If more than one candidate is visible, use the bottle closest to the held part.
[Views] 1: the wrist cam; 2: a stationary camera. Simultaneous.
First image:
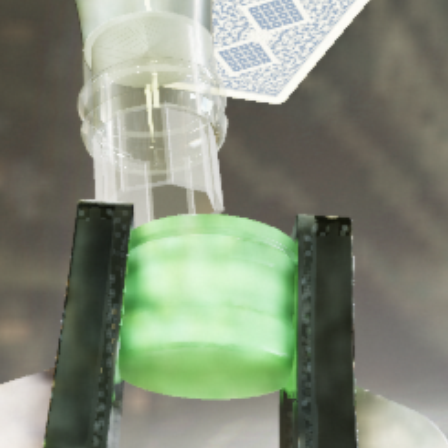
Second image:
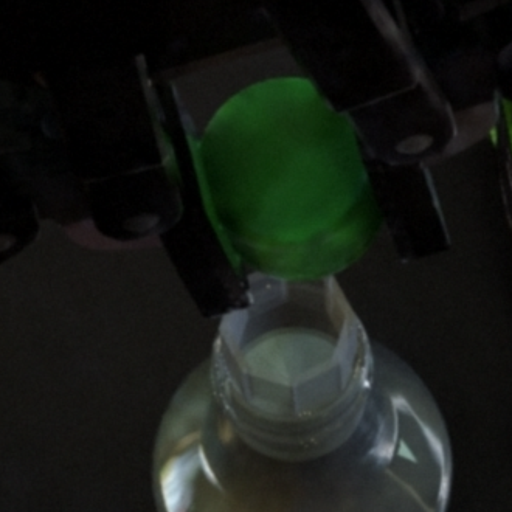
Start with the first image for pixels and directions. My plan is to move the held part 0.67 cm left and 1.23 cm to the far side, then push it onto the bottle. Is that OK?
Not yet. Tilt the held part's tail end 8 degrees right, pivoting on its leading end. Then make that move, and slide it straight on.
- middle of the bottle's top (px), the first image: (160, 210)
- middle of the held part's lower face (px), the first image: (210, 252)
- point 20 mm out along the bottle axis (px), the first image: (170, 331)
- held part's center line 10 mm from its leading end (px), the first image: (207, 320)
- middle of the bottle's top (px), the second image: (287, 322)
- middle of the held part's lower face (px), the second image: (303, 201)
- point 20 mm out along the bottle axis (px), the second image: (282, 272)
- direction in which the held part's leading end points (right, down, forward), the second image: [0.16, 0.35, 0.92]
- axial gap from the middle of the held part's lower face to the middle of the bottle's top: 1.33 cm
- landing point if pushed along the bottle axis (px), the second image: (305, 236)
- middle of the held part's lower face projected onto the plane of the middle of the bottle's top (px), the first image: (201, 169)

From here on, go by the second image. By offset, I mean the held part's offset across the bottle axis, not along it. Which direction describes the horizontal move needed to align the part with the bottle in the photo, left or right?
Left

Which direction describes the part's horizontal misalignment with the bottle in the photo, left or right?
Right
